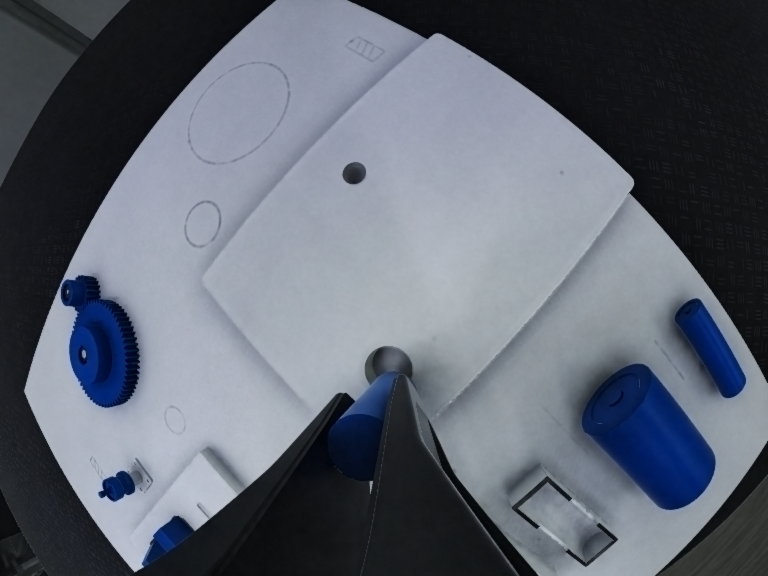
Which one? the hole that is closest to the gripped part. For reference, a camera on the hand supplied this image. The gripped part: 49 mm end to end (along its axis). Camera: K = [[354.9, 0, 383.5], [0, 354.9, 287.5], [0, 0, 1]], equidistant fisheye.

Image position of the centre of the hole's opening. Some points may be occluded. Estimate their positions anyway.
[388, 369]
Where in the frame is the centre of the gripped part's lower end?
[394, 393]
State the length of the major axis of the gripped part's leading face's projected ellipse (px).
47 px
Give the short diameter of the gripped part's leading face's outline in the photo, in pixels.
44 px
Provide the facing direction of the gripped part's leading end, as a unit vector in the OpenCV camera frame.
[0.17, 0.04, 0.98]
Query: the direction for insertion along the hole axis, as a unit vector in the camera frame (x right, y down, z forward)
[0.17, 0.06, 0.98]
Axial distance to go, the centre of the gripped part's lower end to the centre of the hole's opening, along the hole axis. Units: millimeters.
Hard to tell from nearly end-on: roughly 0 to 12 mm. A look from the side would settle it.
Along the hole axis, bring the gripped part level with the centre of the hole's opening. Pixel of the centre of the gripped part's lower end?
[395, 391]
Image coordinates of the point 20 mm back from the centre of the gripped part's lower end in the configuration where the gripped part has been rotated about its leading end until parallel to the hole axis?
[384, 409]
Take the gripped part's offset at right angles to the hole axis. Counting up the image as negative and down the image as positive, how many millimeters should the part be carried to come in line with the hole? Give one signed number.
-7.9 mm
